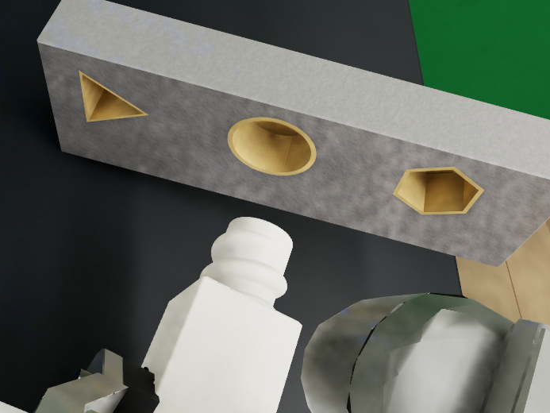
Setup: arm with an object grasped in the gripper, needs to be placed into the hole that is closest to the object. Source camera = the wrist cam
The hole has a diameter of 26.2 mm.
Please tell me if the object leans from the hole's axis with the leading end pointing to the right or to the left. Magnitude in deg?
right, 5 degrees

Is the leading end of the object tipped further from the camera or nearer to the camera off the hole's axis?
nearer

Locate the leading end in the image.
(261, 234)

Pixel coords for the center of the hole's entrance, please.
(271, 147)

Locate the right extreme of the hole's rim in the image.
(310, 158)

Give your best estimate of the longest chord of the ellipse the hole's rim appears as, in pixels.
80 px

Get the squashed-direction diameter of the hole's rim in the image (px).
49 px

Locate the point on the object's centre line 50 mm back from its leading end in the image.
(200, 399)

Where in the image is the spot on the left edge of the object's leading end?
(229, 223)

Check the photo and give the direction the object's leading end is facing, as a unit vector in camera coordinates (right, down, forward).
[0.30, -0.80, 0.52]

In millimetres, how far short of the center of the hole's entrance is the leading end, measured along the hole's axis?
32 mm

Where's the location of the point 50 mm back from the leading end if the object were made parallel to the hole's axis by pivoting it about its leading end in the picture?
(217, 402)

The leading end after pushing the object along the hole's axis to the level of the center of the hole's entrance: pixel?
(283, 151)
